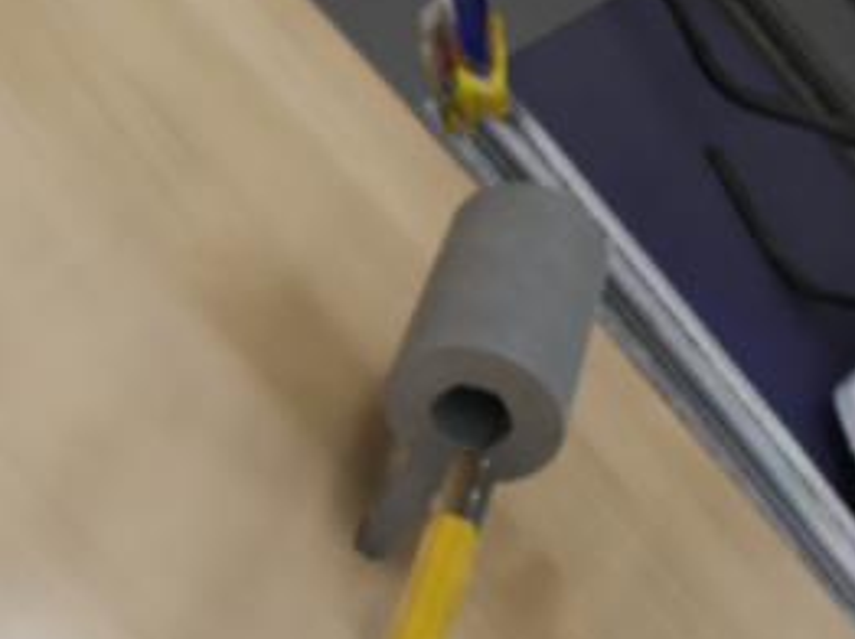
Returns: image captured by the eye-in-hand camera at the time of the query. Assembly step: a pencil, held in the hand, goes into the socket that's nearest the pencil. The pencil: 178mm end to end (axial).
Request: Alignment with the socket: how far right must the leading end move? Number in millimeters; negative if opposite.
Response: -2.8
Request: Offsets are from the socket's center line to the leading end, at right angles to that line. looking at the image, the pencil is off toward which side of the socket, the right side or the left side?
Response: the right side
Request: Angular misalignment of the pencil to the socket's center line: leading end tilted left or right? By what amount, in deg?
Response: Right, 1°
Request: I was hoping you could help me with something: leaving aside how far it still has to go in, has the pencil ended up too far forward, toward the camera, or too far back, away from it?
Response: forward
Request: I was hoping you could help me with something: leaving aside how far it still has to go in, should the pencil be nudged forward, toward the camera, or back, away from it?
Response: back
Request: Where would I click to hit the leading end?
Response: (476, 462)
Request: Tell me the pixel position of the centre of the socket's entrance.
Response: (472, 417)
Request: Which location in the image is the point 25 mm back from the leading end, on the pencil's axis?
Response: (435, 585)
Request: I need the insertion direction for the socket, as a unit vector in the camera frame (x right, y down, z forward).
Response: [0.23, -0.69, 0.69]
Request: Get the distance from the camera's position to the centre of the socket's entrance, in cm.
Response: 21.6 cm
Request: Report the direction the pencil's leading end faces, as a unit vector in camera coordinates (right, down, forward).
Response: [0.23, -0.67, 0.71]
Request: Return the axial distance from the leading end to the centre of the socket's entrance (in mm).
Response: 11.0 mm
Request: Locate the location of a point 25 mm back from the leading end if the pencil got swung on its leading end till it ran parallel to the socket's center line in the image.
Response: (436, 588)
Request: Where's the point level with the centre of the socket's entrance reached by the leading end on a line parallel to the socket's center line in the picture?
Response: (492, 413)
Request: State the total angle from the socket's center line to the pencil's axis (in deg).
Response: 1°
